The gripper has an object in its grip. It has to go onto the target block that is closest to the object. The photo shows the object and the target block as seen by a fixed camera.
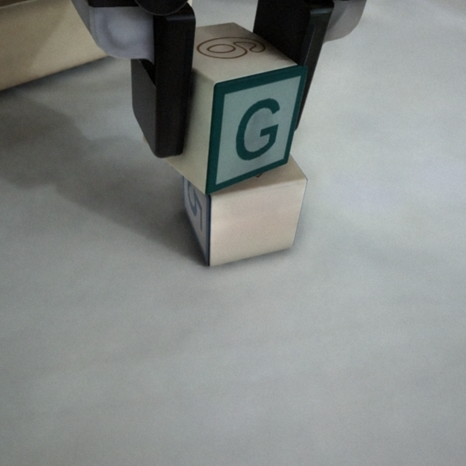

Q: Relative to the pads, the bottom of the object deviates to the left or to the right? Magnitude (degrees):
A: 2° left

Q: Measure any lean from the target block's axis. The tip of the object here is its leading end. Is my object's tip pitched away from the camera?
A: No.

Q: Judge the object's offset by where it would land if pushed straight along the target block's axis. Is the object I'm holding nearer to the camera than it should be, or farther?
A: It's nearer than it should be.

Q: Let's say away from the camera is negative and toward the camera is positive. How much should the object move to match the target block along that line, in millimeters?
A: -3.6 mm

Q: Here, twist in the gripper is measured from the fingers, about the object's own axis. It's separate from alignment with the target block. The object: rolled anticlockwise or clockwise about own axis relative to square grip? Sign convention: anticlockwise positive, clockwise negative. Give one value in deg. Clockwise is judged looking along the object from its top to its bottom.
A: 13

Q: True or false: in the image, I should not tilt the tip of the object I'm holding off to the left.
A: True

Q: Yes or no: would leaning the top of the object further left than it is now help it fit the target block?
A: yes

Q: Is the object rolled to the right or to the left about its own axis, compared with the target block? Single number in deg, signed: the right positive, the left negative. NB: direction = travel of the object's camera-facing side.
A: 20

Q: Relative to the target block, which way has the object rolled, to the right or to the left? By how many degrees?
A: 20° right

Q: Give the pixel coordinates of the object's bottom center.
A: [216, 153]

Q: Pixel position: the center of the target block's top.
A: [242, 156]

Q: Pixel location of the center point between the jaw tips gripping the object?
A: [216, 125]

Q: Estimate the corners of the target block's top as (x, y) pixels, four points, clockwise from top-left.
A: [179, 134], [269, 122], [309, 179], [209, 198]

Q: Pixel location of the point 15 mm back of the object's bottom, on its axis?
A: [220, 104]

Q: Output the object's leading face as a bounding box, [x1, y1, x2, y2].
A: [141, 118, 288, 197]

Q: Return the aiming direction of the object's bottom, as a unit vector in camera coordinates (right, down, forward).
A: [-0.15, 0.73, 0.66]

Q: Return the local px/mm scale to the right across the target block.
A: 3.4

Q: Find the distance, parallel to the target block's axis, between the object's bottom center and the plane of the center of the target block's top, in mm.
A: 3.0 mm

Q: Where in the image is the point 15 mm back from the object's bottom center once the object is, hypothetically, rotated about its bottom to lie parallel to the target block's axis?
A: [217, 106]
